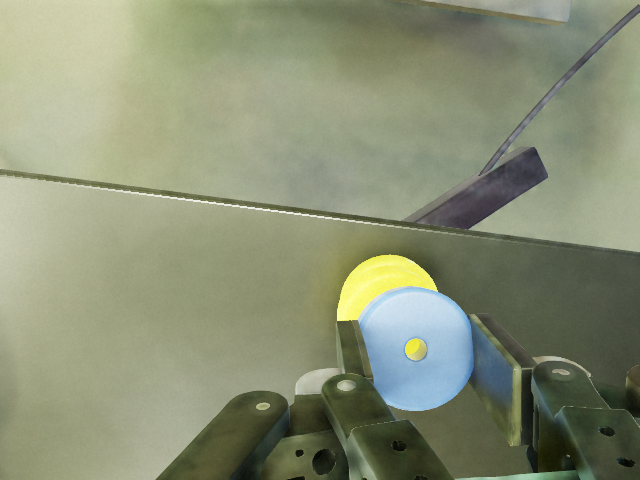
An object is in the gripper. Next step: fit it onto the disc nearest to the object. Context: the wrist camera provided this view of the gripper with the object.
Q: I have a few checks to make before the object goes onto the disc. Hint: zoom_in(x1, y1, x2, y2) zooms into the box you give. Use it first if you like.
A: zoom_in(270, 240, 480, 450)
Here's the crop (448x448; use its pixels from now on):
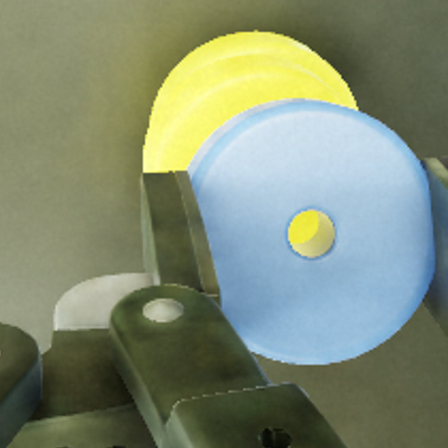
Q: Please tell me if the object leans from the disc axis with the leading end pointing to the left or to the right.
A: Right
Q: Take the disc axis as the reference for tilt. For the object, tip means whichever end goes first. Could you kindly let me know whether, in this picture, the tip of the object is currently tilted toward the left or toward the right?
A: The tip is tilted toward the right.
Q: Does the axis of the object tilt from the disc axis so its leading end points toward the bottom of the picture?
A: Yes
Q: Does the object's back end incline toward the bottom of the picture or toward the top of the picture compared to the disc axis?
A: Up
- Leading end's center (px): (296, 221)
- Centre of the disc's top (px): (261, 176)
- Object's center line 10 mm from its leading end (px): (311, 233)
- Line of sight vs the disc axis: 25°
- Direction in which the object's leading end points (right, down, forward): [-0.04, 0.03, 1.00]
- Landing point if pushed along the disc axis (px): (264, 176)
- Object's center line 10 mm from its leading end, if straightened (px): (316, 249)
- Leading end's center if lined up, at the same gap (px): (294, 222)
